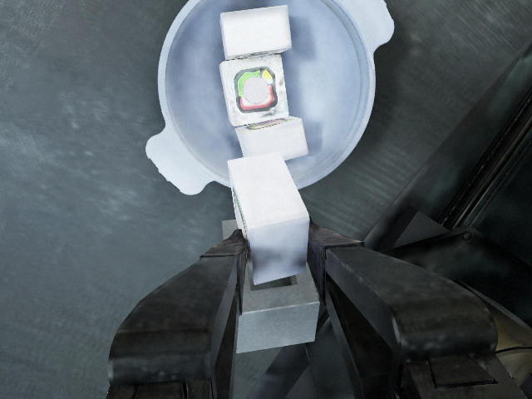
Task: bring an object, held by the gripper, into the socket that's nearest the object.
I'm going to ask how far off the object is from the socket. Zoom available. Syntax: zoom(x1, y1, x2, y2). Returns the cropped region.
zoom(140, 89, 450, 399)
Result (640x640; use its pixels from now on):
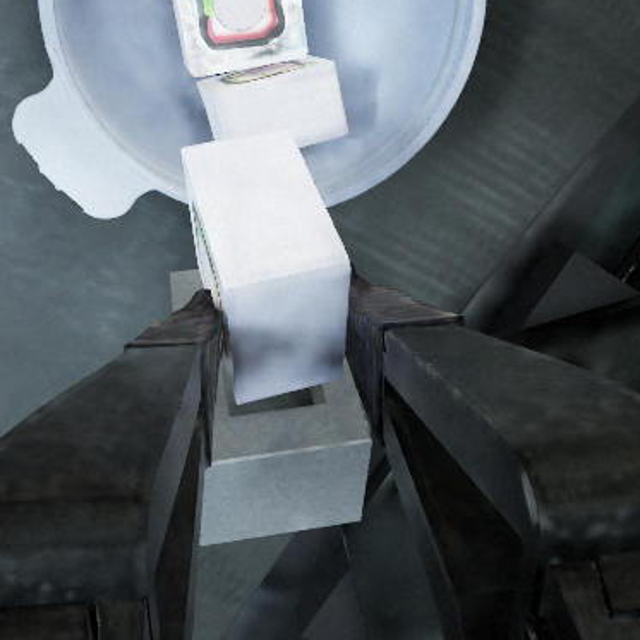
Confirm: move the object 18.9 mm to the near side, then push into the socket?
Not yet. That move goes the wrong way. Tilt the object's rear end 3 degrees to the far side, pivoting on its leading end. Twist it 6 degrees clockwise, as seen from its rear end. Shift the object 18.9 mm to the far side. Then guide it straight in.
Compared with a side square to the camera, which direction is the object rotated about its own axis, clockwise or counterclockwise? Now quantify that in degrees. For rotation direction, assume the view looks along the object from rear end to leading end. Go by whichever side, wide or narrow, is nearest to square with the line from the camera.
13 degrees counterclockwise
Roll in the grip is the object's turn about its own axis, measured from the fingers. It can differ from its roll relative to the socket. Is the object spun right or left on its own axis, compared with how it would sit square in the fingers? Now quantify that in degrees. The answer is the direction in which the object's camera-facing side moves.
11 degrees right
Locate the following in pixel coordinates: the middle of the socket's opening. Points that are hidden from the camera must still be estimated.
(265, 343)
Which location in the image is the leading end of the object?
(265, 320)
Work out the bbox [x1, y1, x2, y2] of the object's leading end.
[198, 245, 342, 408]
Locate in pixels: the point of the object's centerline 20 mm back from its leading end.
(262, 259)
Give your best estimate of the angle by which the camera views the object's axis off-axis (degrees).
36
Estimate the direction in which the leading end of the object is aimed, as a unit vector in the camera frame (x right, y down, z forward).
[0.04, 0.68, 0.73]
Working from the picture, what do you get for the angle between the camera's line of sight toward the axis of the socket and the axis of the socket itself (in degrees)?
38
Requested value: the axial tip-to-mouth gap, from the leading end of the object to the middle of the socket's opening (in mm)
32.6
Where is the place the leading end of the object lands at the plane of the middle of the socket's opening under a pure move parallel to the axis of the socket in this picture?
(267, 405)
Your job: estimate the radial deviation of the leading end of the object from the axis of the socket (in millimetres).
18.9
